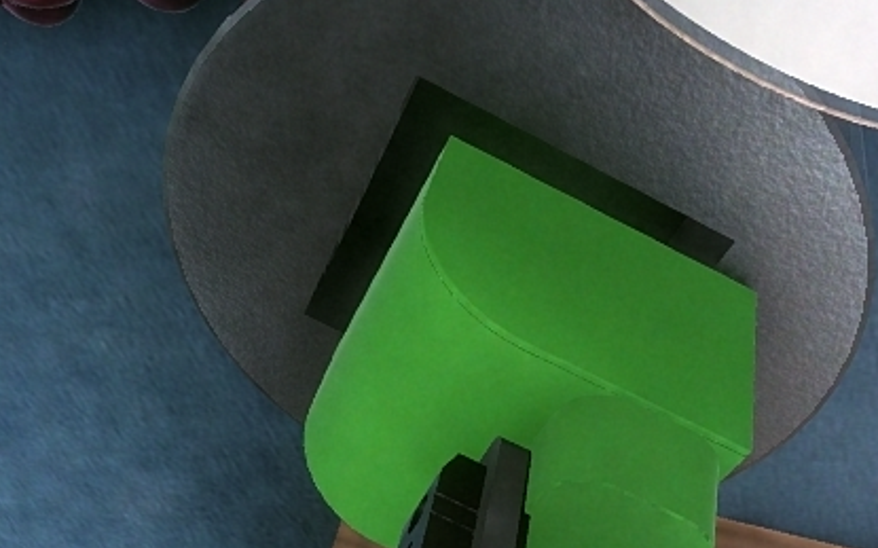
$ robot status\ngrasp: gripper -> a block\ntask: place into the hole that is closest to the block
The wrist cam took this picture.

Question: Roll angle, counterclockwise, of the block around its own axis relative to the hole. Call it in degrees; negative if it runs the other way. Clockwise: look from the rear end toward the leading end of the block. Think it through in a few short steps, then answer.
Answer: Across its leading end, its midline runs from x=387, y=253 to x=669, y=390
Matched to the hole, that would run from x=387, y=253 to x=669, y=389
So it's rolled about 0°
=> 0

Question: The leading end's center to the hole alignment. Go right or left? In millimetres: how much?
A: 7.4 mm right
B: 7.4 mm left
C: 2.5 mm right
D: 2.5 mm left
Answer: B

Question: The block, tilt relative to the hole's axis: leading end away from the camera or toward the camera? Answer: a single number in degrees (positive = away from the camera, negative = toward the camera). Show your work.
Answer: Leading end at x=532, y=323
20 mm back along its center line: x=513, y=397
If it were straight, that would be at x=513, y=395
The difference has a component of 1.9 px away from the camera
At about 3.96 px/mm, that's 1.9 / 3.96 = 0.5 mm
Its rear end leans asin(0.5 / 20) = 1° that way, so its leading end points toward the camera
=> -1

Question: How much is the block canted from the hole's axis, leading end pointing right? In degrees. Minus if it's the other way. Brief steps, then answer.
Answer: Leading end at x=532, y=323
20 mm back along its center line: x=513, y=397
If it were straight, that would be at x=513, y=395
The difference has a component of 0.6 px right
At about 5.62 px/mm, that's 0.6 / 5.62 = 0.1 mm
Its rear end leans asin(0.1 / 20) = 0° that way
=> 0

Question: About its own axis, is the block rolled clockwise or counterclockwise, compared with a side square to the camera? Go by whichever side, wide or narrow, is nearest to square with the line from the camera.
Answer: Clockwise

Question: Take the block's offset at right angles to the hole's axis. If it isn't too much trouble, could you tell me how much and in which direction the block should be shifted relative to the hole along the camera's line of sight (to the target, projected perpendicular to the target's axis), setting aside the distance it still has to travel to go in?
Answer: 6.2 mm toward the camera

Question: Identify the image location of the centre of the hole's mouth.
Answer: x=504, y=280

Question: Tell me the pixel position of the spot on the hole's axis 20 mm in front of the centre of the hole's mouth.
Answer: x=482, y=349

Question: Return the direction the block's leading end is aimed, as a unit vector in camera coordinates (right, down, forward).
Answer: [0.17, -0.65, 0.74]

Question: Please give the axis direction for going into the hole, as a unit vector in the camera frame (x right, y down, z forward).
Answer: [0.17, -0.63, 0.76]

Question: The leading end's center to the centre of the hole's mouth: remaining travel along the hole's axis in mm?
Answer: 2.7 mm

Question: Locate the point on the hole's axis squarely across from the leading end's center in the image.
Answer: x=501, y=288

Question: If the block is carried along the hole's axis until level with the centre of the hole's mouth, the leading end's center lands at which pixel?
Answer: x=534, y=314

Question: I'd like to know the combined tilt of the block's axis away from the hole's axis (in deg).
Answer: 1
